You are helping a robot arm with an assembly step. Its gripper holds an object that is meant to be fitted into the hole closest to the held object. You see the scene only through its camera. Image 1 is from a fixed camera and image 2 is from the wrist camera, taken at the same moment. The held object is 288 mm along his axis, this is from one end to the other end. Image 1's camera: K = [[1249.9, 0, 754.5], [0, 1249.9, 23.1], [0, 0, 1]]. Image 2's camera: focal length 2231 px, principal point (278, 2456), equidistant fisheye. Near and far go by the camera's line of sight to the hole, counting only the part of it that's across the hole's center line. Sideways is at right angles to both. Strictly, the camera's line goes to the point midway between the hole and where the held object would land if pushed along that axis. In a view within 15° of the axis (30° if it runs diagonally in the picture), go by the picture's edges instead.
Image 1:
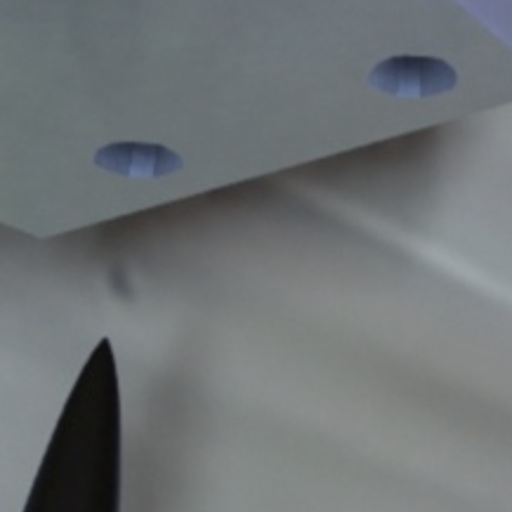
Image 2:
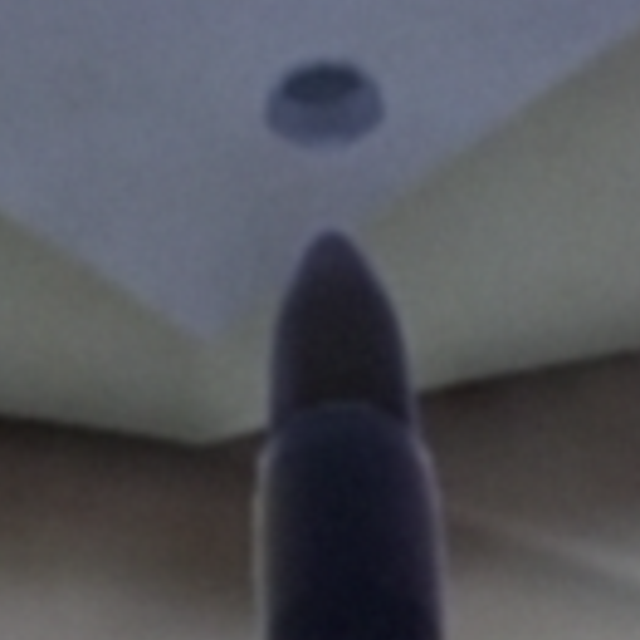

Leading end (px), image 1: (105, 338)
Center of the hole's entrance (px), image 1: (138, 159)
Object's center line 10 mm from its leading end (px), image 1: (85, 441)
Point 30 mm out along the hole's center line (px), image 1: (94, 454)
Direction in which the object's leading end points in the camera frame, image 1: [-0.09, -0.84, 0.54]
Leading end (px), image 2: (331, 230)
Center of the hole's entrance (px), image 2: (323, 105)
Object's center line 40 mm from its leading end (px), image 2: (346, 504)
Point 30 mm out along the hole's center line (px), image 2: (353, 266)
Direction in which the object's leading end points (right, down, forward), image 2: [-0.01, -0.99, 0.14]
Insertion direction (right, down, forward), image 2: [-0.05, -0.99, 0.12]
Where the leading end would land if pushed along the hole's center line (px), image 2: (315, 136)
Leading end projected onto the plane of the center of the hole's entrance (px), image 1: (130, 170)
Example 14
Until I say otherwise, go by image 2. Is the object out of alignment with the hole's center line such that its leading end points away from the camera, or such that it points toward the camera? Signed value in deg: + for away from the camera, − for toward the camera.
+1
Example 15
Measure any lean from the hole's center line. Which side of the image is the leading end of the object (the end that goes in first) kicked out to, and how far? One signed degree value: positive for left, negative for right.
-2°
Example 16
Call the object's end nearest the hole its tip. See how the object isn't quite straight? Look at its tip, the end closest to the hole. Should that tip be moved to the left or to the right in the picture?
Left
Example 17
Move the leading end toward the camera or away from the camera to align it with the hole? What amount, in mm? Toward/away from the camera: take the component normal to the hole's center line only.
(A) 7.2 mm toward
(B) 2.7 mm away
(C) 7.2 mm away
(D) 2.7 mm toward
D
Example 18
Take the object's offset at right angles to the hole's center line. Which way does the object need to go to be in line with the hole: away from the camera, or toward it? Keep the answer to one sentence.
It needs to go toward the camera.
